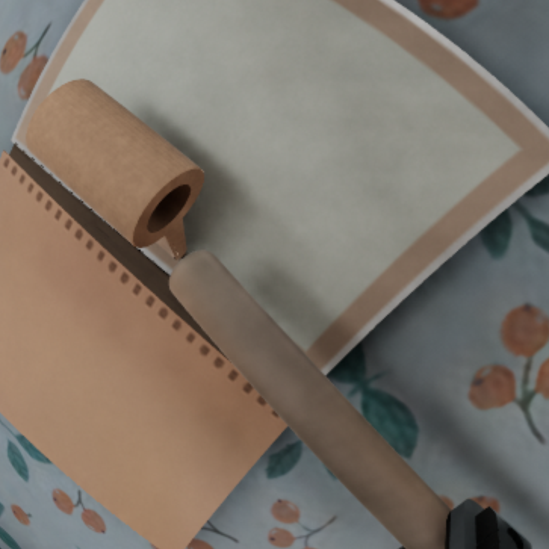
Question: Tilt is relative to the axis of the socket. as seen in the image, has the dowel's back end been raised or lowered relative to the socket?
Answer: it's been lowered.
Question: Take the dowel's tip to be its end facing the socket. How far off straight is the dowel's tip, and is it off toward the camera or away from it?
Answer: 15.0°, away from the camera
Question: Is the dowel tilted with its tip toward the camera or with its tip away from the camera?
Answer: It's tilted 15.0° with its tip away from the camera.
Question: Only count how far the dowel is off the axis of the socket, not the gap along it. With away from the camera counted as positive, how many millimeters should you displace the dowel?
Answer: 4.5 mm
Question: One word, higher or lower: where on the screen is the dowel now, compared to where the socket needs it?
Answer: lower
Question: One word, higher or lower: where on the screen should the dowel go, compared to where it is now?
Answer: higher
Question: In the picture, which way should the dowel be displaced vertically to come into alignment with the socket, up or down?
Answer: Up
